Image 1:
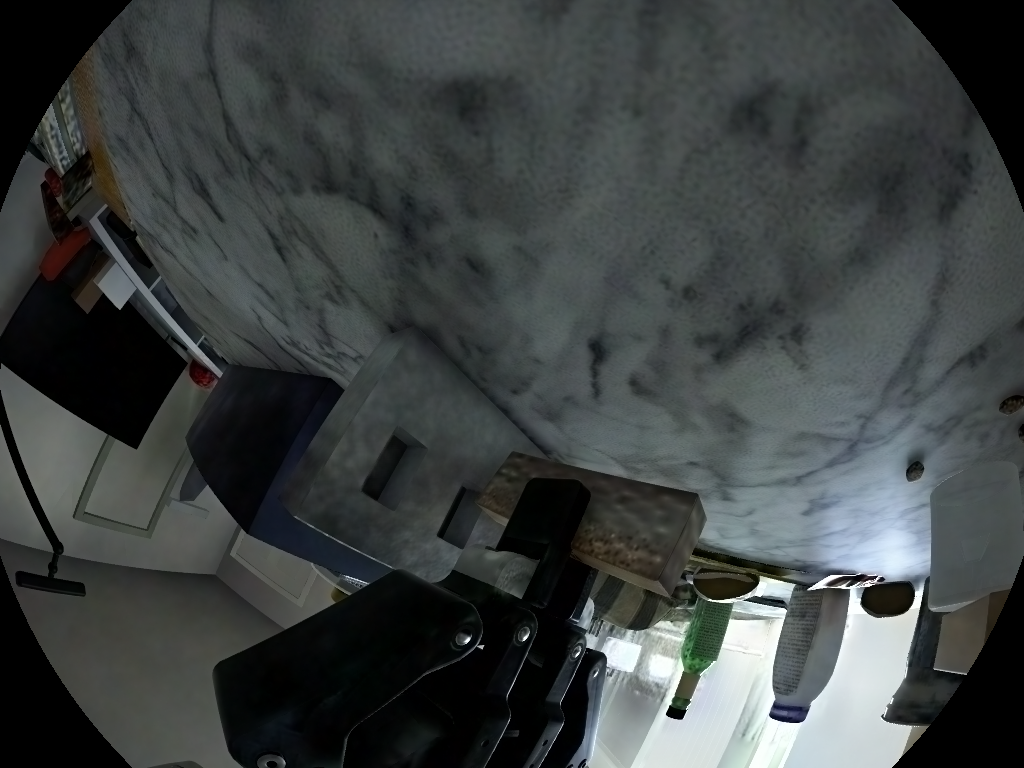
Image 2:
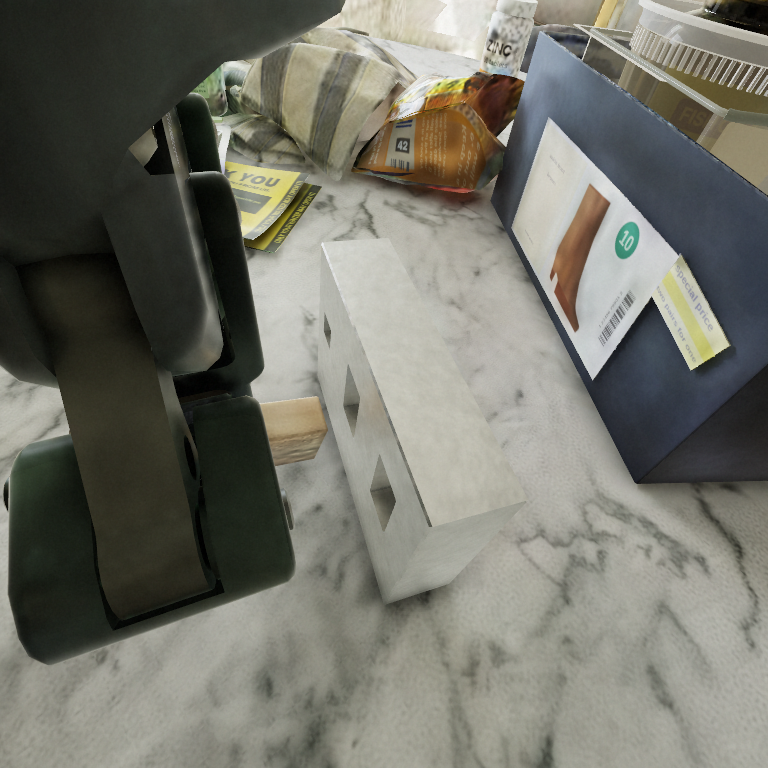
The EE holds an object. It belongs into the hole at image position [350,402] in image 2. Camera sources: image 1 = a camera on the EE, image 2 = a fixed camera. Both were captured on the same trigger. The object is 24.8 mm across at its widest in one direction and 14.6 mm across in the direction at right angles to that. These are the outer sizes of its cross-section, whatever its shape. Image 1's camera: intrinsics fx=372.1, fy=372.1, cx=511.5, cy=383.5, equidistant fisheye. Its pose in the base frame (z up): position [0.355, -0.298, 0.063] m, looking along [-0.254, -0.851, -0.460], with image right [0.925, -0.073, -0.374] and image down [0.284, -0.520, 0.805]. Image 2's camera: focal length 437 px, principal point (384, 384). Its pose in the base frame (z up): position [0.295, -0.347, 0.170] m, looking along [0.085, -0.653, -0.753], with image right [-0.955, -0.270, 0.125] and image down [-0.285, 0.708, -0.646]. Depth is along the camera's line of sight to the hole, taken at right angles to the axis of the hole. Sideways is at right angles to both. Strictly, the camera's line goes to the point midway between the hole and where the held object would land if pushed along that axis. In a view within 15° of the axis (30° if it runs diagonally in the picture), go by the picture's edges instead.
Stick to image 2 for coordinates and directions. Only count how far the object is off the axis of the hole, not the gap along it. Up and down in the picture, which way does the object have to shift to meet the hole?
Up

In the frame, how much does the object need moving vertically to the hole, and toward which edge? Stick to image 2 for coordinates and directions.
7.1 mm, toward the top edge

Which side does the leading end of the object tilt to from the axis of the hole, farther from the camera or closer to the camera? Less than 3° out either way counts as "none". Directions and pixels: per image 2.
Farther

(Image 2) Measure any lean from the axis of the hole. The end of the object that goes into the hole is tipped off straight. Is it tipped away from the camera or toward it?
away

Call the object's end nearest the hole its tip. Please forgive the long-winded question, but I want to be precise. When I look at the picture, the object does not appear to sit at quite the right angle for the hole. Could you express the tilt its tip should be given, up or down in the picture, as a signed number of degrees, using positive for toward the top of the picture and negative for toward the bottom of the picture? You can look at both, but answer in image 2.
+2°

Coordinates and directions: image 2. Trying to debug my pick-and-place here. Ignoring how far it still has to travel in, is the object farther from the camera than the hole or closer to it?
Farther

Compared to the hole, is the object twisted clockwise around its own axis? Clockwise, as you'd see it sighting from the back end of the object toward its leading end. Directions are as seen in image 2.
Yes

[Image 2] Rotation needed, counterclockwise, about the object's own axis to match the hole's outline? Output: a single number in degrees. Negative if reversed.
+7

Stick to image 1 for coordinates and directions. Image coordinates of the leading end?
(503, 486)

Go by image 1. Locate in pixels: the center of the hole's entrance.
(464, 514)

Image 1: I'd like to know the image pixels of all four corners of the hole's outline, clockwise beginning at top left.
(465, 476), (489, 494), (463, 550), (435, 535)

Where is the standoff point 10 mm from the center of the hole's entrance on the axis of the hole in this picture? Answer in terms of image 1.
(481, 519)

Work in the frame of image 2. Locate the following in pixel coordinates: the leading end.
(316, 428)

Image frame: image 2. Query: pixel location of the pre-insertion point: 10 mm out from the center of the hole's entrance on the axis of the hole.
(323, 407)

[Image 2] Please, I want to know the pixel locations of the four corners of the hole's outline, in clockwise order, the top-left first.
(347, 362), (360, 397), (353, 439), (343, 405)

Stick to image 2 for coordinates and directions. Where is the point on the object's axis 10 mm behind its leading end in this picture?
(290, 432)

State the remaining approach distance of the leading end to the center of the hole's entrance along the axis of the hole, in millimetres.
11.6 mm

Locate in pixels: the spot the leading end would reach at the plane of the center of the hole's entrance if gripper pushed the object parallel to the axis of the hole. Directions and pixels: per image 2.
(346, 422)

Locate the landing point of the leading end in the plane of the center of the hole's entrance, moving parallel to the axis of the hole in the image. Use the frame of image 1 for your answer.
(483, 482)

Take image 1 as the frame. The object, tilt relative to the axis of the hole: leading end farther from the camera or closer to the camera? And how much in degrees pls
6° farther
